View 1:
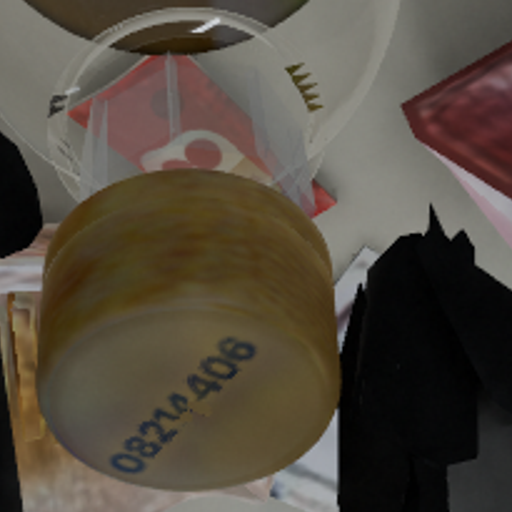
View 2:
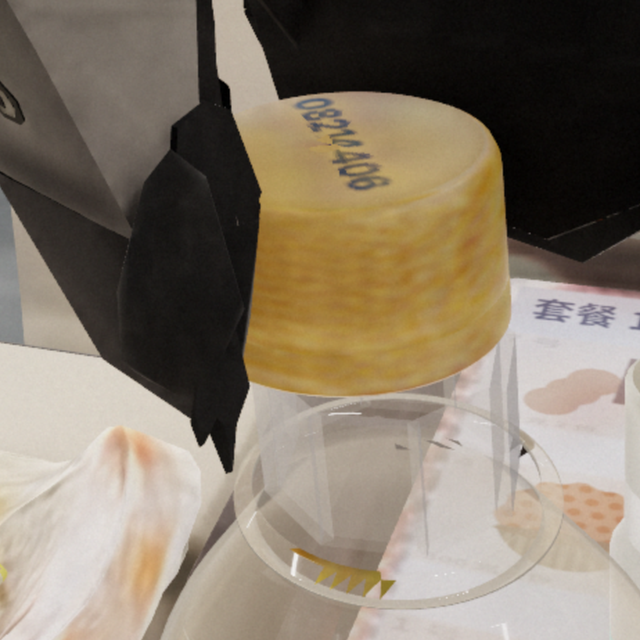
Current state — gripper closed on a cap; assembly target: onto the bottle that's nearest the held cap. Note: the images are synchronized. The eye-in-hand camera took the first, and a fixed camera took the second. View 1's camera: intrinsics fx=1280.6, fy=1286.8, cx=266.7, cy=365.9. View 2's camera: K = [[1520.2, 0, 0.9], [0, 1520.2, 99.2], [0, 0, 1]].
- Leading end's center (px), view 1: (188, 277)
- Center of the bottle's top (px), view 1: (197, 229)
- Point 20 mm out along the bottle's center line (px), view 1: (207, 375)
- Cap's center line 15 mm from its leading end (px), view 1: (189, 390)
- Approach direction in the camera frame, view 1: [-0.08, -0.72, 0.69]
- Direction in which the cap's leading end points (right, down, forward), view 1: [-0.04, -0.74, 0.67]
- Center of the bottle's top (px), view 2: (382, 351)
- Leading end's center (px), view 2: (346, 314)
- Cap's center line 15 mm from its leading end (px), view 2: (335, 167)
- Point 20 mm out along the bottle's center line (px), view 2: (369, 154)
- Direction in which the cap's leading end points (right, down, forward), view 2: [0.15, 0.93, 0.35]
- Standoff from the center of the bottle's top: 1 mm
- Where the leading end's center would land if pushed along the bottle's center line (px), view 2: (347, 327)
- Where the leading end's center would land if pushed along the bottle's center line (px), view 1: (188, 268)

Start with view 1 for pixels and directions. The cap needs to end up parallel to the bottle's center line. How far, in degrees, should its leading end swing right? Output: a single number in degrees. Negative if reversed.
-2

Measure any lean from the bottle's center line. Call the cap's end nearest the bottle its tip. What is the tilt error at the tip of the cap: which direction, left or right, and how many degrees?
Right, 2°

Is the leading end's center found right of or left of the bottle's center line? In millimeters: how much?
Left, 1 mm

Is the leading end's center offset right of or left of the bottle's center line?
Left

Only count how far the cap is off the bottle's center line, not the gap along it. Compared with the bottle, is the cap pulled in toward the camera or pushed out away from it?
Pushed out

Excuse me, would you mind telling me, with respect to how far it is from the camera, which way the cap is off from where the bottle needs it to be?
Too far from the camera

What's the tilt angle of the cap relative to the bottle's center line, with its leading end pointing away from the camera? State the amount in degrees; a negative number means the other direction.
-2

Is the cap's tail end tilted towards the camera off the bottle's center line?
No

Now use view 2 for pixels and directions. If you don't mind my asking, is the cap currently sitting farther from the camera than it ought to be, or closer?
farther

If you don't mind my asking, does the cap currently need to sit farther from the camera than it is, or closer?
closer
